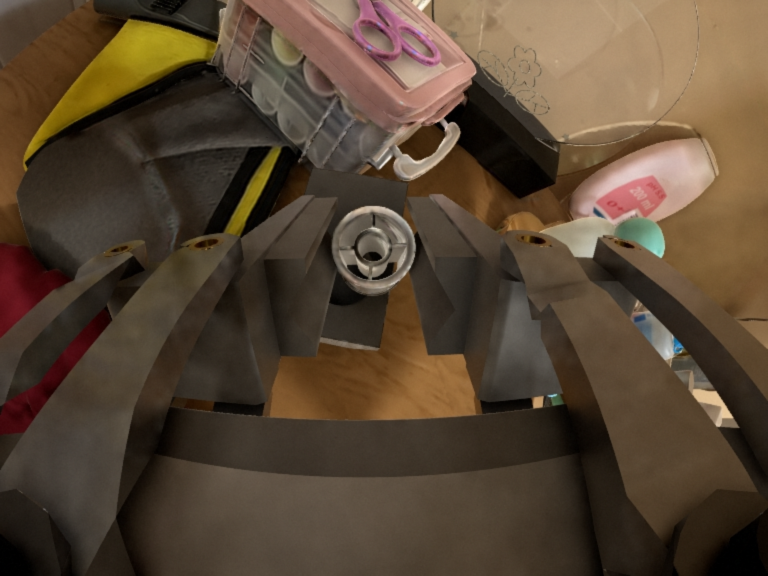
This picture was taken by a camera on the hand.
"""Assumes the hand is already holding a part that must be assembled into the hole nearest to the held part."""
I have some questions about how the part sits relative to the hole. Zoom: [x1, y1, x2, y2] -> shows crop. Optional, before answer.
[270, 120, 500, 350]
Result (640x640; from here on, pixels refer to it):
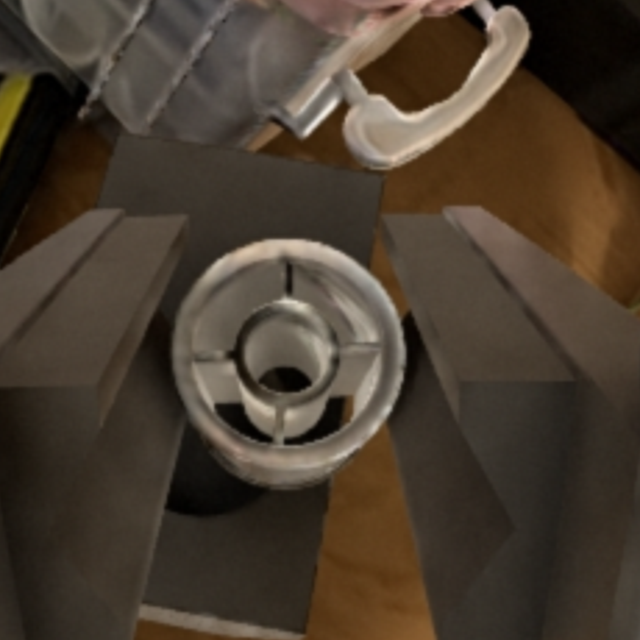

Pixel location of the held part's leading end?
(284, 398)

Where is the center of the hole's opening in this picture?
(203, 426)

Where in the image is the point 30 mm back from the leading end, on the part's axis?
(286, 357)

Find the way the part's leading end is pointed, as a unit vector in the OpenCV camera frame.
[-0.04, 0.07, 1.00]

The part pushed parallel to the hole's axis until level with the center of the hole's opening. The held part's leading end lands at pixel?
(283, 407)

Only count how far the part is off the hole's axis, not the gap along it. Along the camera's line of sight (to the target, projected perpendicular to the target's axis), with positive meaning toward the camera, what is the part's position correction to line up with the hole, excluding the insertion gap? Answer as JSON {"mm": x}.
{"mm": 1.8}

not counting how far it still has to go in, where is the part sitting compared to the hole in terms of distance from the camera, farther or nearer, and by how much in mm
farther, 1.8 mm

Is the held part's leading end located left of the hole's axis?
No

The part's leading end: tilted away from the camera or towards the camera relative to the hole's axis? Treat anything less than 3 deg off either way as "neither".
Away
